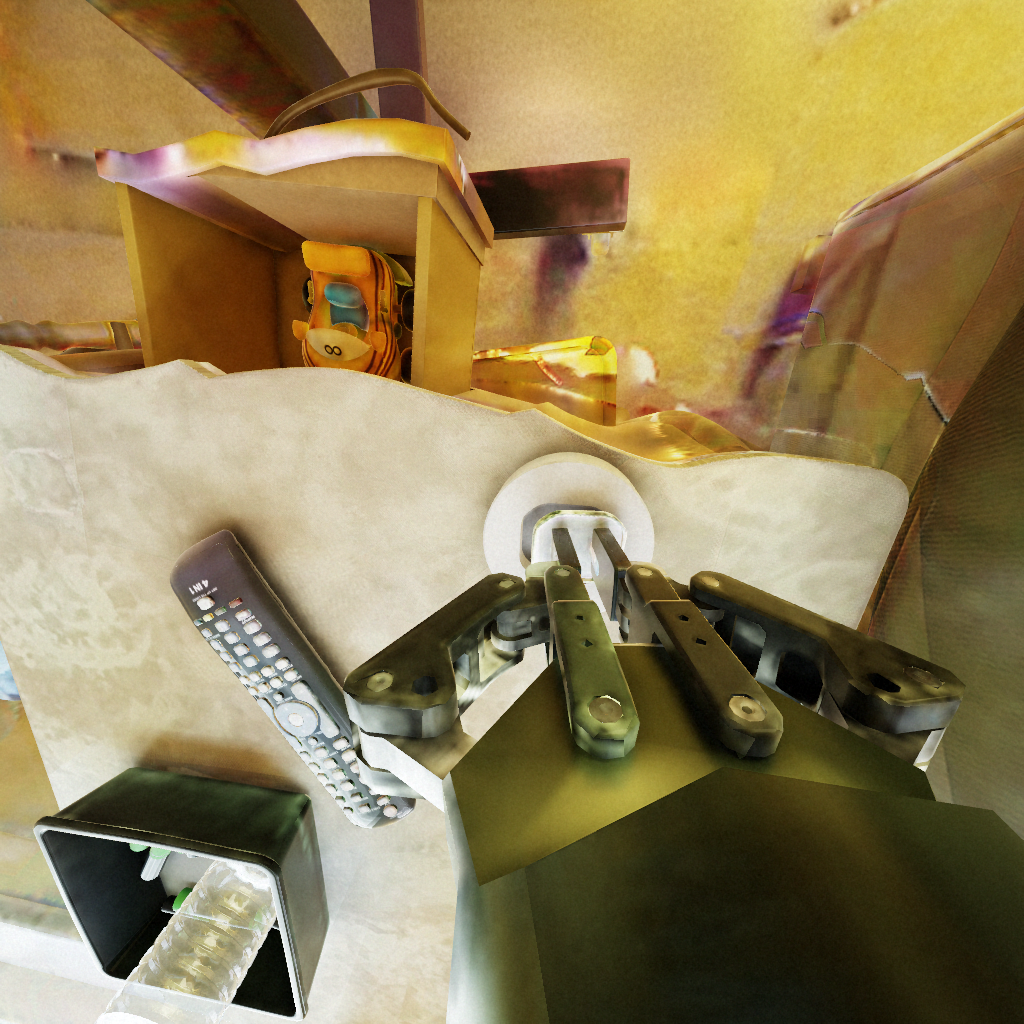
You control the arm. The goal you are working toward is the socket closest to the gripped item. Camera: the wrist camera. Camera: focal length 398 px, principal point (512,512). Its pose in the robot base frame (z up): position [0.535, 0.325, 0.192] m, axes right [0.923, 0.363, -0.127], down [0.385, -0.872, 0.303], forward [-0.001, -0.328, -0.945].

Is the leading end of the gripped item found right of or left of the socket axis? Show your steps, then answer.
Leading end at (576,545), socket at (566,544)
Gap along the axis ≈ 5.0 mm
Pushed straight in, it lands at (576,541)
Its miss has a component of 10.5 px right
Scale that way ≈ 2.22 px/mm
Offset = 10.5 / 2.22 = 4.7 mm
So: Right
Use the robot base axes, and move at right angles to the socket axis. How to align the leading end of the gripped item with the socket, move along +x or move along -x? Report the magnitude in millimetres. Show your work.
Move right ≈ -4.7 mm, along [0.90, 0.44, 0.00]
Move farther from the camera ≈ 1.4 mm, along [0.44, -0.90, 0.00]
x: -4.7 × 0.9 + 1.4 × 0.44 = -3.6 mm
So: -x, 3.6 mm
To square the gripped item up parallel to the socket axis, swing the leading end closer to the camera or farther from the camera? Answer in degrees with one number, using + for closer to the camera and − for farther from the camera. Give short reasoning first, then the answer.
If it were straight, the gripped item would be seen about 22° from end-on
It's seen about 34° from end-on
Its back end leans 34 - 22 = 12° farther from the camera, so its leading end points closer to the camera
So: -12
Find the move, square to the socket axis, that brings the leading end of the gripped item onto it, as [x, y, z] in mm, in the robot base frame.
[-3.6, -3.4, 0.0]
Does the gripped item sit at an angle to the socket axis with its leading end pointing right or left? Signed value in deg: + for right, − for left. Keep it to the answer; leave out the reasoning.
-7
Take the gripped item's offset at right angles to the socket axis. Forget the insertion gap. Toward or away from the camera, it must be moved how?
Away from the camera
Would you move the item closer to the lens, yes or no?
No
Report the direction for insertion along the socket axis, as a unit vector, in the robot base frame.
[0.00, 0.00, -1.00]
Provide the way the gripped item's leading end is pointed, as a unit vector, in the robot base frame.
[-0.19, 0.12, -0.97]
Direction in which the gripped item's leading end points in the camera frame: [-0.01, -0.47, 0.88]
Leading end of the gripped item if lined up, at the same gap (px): (566,549)
